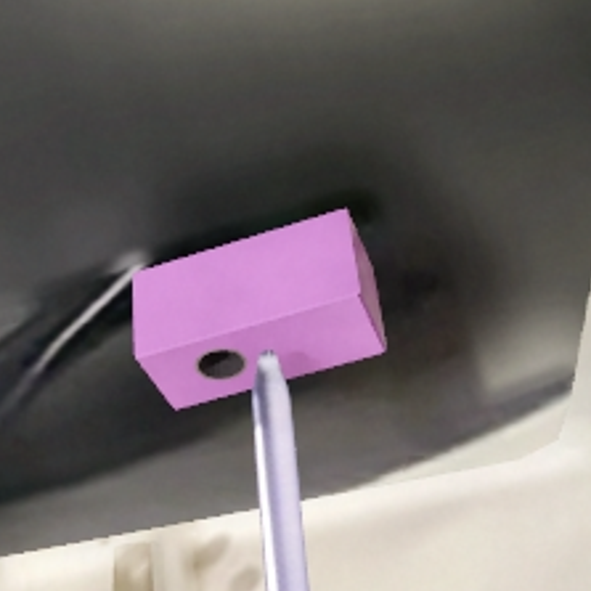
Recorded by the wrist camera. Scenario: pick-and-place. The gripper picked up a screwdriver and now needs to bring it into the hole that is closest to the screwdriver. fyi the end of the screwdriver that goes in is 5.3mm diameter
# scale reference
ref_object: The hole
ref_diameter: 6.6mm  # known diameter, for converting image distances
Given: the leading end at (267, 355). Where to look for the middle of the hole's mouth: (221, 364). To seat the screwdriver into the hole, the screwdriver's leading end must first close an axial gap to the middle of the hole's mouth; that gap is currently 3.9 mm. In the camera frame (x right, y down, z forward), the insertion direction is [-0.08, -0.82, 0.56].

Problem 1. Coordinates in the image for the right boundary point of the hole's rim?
(244, 362)
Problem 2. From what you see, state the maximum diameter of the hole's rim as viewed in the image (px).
46 px
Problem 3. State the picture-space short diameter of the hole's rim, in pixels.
27 px
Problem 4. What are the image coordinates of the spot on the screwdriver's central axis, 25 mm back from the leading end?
(281, 513)
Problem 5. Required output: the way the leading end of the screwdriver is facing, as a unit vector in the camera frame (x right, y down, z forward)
[-0.07, -0.83, 0.55]
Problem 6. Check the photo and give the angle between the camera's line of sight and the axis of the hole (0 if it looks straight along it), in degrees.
53°
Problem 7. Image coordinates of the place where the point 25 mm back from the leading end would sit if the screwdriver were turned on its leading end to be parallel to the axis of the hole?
(283, 511)
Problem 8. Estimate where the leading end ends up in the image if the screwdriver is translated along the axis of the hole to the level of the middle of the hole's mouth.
(264, 332)
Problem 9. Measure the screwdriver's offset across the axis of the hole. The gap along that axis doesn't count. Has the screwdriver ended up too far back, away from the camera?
No
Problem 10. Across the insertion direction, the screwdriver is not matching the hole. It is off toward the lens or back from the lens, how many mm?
Toward the lens, 6.5 mm.
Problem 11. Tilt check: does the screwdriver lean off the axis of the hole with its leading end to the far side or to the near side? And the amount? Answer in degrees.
near side, 1°
